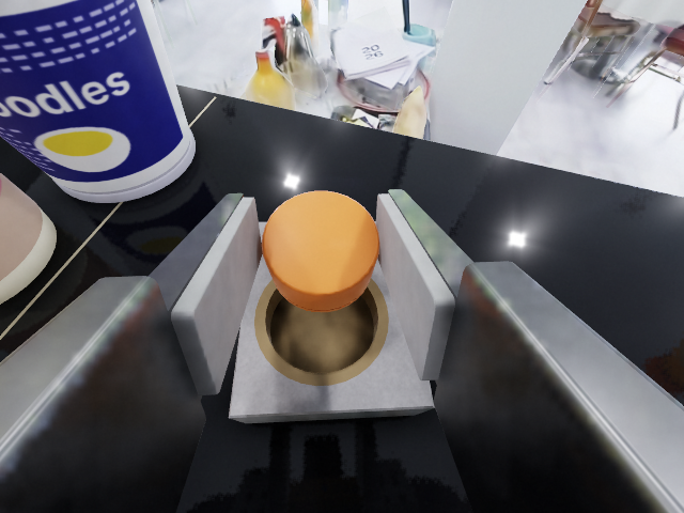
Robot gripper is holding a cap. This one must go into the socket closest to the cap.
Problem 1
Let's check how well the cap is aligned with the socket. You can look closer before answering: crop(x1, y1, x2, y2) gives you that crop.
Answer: crop(150, 160, 450, 460)
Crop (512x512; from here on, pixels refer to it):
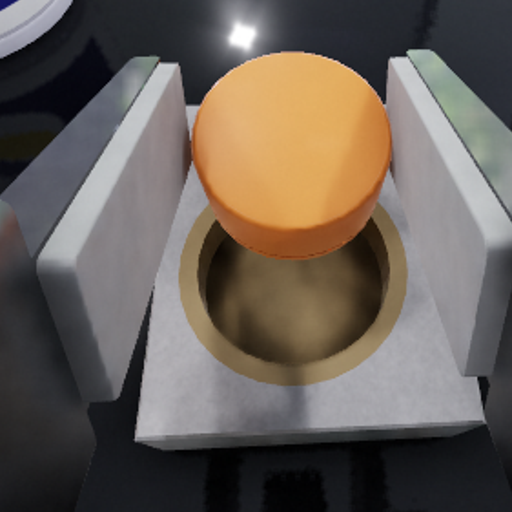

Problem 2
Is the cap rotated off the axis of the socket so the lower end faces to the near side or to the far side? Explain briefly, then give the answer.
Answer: Lower end at (294, 175)
10 mm back along its center line: (293, 153)
If it were straight, that would be at (293, 145)
The difference has a component of 7.0 px to the near side
At about 4.9 px/mm, that's 7.0 / 4.9 = 1.4 mm
Its top leans asin(1.4 / 10) = 8° that way, so its lower end points to the far side
Final answer: Far side

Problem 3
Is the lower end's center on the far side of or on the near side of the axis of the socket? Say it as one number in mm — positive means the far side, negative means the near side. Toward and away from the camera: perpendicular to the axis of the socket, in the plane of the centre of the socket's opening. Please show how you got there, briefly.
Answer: Lower end at (294, 175), socket at (294, 263)
Gap along the axis ≈ 12.3 mm
Pushed straight in, it lands at (294, 205)
Its miss has a component of 58.0 px to the far side
Scale that way ≈ 4.58 px/mm
Offset = 58.0 / 4.58 = 12.7 mm
Final answer: 12.7

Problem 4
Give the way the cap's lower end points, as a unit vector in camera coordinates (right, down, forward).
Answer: [-0.05, 0.40, 0.92]

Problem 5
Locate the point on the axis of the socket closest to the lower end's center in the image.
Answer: (294, 238)
